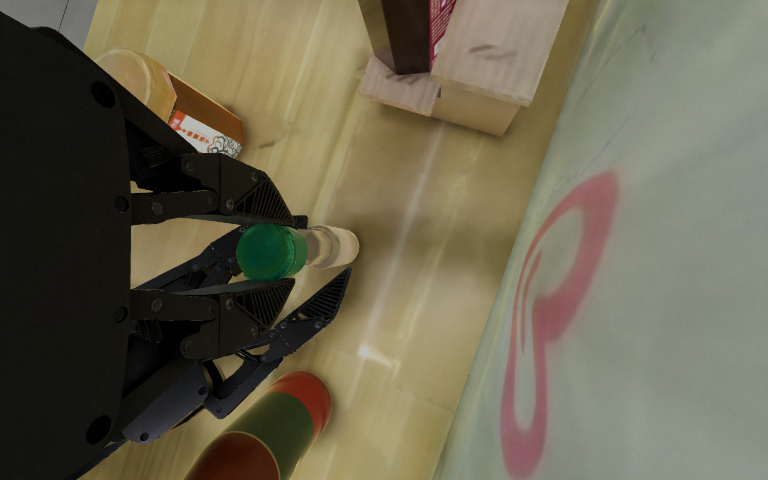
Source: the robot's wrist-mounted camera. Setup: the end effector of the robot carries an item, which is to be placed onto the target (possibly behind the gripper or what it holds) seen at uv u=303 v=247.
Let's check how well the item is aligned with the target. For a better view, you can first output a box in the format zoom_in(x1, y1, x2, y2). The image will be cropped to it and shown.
zoom_in(250, 190, 350, 290)
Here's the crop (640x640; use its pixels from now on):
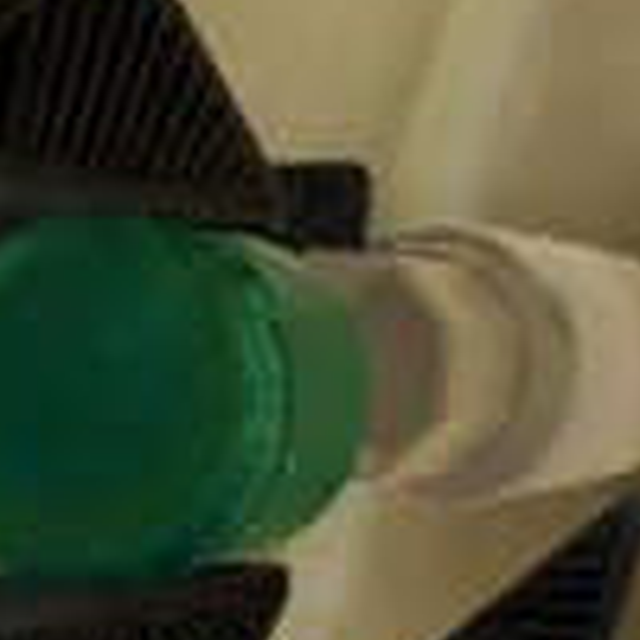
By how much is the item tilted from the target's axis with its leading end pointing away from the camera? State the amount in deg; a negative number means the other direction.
1
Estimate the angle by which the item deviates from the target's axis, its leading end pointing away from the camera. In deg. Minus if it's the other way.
1
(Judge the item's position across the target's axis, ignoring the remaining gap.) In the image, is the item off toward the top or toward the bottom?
Bottom
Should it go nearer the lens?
Yes
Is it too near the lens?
No
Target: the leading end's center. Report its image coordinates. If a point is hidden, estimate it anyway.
[217, 396]
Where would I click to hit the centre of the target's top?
[341, 365]
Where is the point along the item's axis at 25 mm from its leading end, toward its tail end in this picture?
[91, 400]
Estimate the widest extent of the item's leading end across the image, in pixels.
325 px
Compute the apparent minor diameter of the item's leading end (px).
307 px
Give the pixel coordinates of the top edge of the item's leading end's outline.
[216, 233]
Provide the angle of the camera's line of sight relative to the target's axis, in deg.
24°
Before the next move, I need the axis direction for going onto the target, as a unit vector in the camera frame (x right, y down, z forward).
[0.16, 0.02, 0.99]
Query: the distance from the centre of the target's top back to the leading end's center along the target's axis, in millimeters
25.5 mm
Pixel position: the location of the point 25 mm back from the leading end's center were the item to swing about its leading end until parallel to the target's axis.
[84, 400]
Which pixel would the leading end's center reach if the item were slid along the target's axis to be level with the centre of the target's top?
[322, 393]
